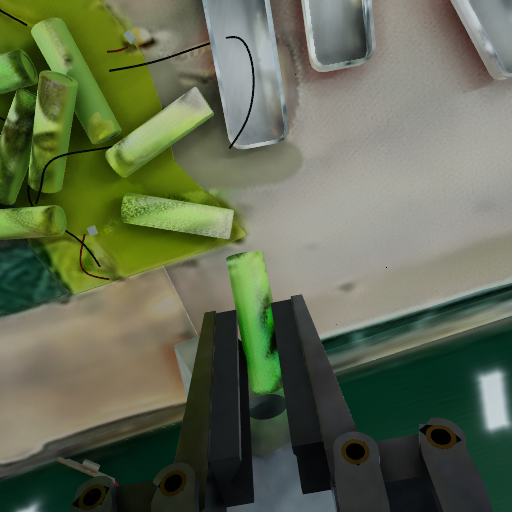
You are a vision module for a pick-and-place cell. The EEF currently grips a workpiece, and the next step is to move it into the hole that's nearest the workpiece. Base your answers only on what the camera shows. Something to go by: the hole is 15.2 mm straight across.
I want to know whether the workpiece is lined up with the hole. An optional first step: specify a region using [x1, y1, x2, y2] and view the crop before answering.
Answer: [150, 230, 380, 460]
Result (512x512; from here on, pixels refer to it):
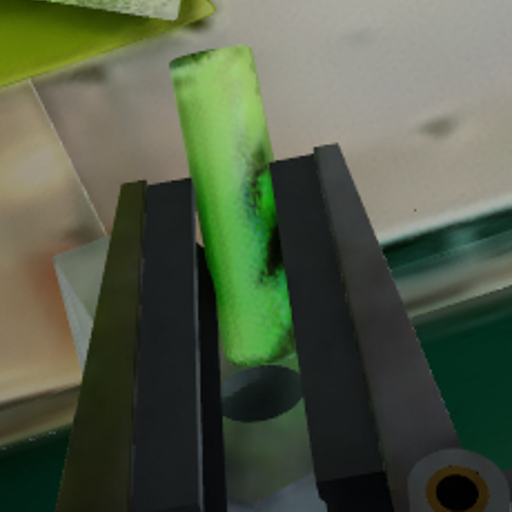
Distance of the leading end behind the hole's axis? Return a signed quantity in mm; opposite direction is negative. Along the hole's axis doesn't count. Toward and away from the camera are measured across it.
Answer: 4
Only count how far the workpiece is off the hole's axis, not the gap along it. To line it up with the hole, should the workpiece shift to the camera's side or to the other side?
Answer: the camera's side
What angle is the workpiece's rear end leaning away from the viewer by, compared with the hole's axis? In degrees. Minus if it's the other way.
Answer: 18.7
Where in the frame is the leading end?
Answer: (268, 354)
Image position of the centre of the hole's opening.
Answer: (259, 392)
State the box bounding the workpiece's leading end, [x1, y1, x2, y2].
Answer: [225, 341, 311, 368]
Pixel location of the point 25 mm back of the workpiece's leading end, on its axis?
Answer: (239, 207)
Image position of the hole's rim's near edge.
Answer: (264, 420)
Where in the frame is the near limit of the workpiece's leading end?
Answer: (271, 364)
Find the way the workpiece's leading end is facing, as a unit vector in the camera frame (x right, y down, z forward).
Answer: [0.19, 0.98, -0.07]
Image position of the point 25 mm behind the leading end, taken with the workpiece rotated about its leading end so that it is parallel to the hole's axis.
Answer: (241, 219)
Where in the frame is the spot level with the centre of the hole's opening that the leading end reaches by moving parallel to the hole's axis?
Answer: (272, 374)
